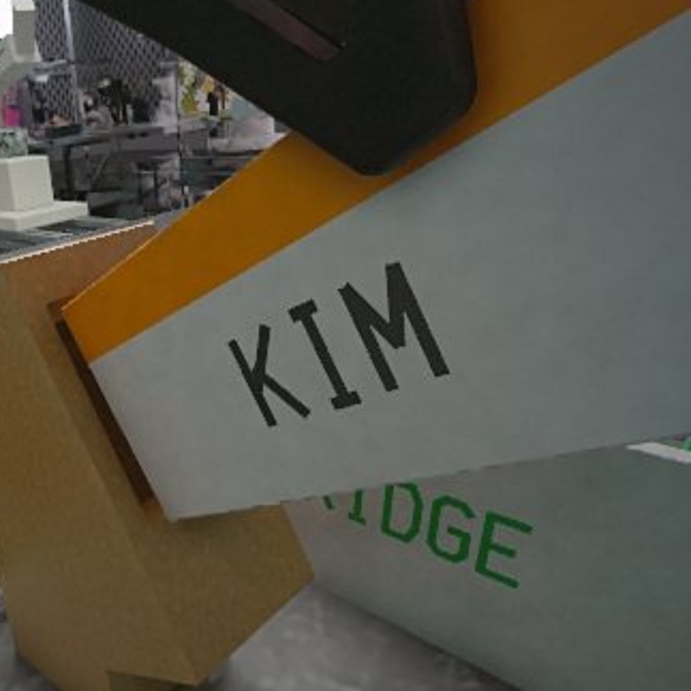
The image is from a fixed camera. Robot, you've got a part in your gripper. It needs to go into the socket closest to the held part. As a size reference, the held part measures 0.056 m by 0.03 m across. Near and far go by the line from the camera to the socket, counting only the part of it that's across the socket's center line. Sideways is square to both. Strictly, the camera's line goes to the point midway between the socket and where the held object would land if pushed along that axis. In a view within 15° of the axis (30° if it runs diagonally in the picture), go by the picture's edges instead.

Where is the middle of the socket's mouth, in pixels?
(146, 393)
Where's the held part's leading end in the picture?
(157, 394)
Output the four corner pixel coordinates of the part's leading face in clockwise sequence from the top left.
(58, 310), (147, 275), (243, 467), (168, 523)
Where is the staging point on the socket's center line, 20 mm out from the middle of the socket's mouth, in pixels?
(196, 371)
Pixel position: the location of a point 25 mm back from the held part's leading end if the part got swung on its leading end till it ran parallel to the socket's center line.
(223, 365)
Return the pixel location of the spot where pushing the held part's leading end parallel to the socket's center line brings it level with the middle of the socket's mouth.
(152, 396)
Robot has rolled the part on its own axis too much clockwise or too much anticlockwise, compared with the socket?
anticlockwise
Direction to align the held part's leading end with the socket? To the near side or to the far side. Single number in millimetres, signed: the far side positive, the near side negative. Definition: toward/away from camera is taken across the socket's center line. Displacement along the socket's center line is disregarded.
-1.5
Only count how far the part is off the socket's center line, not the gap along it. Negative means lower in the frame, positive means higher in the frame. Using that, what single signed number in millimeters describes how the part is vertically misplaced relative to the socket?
-1.2 mm
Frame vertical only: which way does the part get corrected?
Toward the top
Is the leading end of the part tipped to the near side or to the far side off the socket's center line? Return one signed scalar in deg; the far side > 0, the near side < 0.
-1
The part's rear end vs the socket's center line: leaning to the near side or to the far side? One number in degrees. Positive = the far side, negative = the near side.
1
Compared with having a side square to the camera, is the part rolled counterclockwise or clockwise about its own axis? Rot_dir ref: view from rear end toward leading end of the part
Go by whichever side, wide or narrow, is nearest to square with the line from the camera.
Counterclockwise
